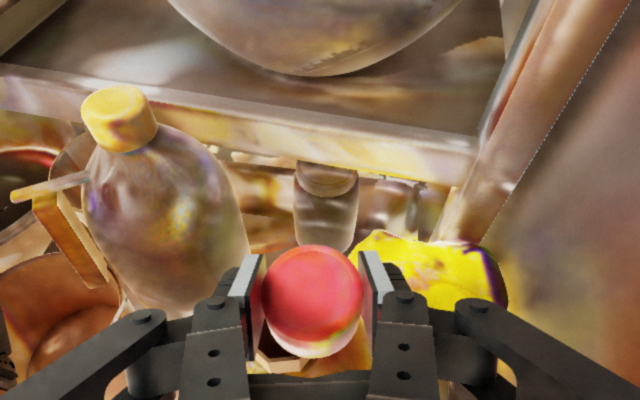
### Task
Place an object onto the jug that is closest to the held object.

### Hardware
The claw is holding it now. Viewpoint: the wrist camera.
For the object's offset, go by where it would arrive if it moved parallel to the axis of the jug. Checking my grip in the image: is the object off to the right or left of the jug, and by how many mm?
Right, 12.6 mm
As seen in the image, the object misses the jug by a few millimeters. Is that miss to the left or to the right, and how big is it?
To the right, 12.6 mm
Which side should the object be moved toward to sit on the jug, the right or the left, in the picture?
left
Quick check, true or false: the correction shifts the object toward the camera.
True
